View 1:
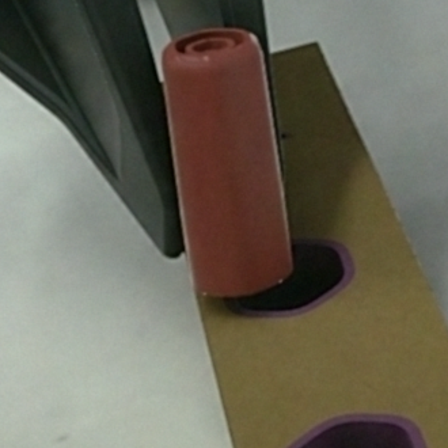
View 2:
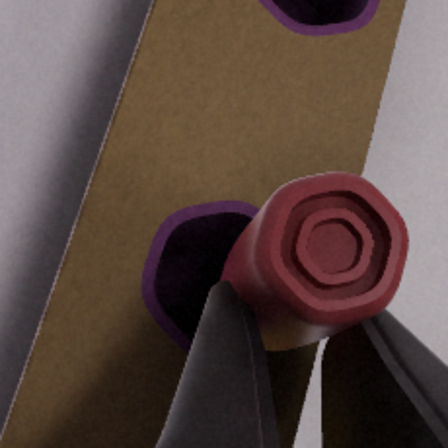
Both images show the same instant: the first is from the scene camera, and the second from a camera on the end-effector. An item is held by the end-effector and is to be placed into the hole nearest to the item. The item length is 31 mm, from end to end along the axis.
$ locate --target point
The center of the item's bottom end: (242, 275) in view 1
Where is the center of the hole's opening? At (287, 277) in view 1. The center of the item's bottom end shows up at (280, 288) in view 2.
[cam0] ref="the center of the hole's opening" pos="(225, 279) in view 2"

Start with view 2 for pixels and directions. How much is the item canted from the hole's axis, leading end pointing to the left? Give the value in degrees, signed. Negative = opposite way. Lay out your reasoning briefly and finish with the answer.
Leading end at (280, 288)
30 mm back along its center line: (334, 245)
If it were straight, that would be at (385, 210)
The difference has a component of 49.2 px to the left
At about 12.61 px/mm, that's 49.2 / 12.61 = 3.9 mm
Its rear end leans asin(3.9 / 30) = 7° that way, so its leading end points to the right
Answer: -7
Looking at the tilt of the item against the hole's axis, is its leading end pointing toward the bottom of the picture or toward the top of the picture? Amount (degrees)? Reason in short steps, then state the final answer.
Leading end at (280, 288)
30 mm back along its center line: (334, 245)
If it were straight, that would be at (385, 210)
The difference has a component of 38.1 px toward the bottom of the picture
At about 12.86 px/mm, that's 38.1 / 12.86 = 3.0 mm
Its rear end leans asin(3.0 / 30) = 6° that way, so its leading end points toward the top of the picture
Answer: up, 6°
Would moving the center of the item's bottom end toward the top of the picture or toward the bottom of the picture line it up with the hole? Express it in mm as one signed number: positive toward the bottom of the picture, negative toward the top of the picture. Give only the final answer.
-1.1
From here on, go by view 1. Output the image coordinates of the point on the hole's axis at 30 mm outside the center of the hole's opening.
(237, 69)
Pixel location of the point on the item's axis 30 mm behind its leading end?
(210, 46)
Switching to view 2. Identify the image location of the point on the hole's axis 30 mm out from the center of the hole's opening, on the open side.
(310, 199)
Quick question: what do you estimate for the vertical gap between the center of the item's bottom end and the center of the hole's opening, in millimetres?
2.4 mm
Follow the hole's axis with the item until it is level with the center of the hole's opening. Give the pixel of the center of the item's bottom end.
(274, 293)
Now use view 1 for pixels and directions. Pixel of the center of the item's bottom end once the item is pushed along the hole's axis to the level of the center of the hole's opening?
(246, 290)
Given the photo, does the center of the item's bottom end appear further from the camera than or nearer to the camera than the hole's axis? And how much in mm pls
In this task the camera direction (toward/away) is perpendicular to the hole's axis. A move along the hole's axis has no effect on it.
nearer, 0.4 mm
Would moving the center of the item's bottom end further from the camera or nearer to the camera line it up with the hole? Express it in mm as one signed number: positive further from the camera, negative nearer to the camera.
0.4
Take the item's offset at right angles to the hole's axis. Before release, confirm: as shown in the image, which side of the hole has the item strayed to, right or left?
Left
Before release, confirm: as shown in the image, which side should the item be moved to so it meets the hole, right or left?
Right
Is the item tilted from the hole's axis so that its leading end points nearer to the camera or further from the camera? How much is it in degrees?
nearer, 8°
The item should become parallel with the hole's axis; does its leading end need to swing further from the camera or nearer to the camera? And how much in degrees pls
further, 8°
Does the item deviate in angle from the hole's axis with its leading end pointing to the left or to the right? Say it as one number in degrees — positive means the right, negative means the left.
-5
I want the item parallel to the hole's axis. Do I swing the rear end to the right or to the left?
left
